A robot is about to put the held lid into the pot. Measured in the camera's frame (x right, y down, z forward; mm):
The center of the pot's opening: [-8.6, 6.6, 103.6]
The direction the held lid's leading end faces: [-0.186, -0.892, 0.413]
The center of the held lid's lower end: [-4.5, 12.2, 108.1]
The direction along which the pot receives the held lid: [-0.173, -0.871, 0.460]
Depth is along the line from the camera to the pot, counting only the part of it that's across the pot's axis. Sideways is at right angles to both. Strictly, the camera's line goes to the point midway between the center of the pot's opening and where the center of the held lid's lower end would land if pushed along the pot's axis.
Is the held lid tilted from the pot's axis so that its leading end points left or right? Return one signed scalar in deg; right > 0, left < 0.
-1
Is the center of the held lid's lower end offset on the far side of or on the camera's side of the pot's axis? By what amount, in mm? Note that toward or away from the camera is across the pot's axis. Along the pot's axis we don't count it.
far side, 6.6 mm
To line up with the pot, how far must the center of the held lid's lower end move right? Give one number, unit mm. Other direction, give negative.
-3.5
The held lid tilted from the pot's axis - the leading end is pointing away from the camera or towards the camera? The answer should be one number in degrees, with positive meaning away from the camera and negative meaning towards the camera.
-3
